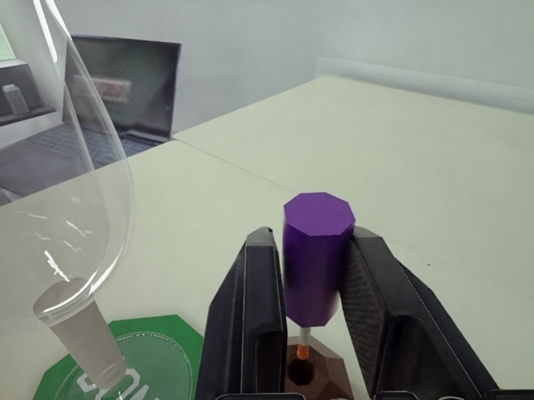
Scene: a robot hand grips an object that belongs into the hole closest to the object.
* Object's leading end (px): (302, 356)
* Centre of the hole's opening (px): (301, 369)
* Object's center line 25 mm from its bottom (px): (306, 321)
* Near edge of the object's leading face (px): (301, 361)
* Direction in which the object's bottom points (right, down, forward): [0.01, 0.80, 0.60]
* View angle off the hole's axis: 26°
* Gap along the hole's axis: 7 mm
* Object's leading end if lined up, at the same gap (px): (302, 361)
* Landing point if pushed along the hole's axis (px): (301, 365)
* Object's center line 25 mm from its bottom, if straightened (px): (306, 320)
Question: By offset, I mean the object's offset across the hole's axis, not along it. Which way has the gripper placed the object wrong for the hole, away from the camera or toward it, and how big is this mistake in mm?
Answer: Away from the camera, 2 mm.
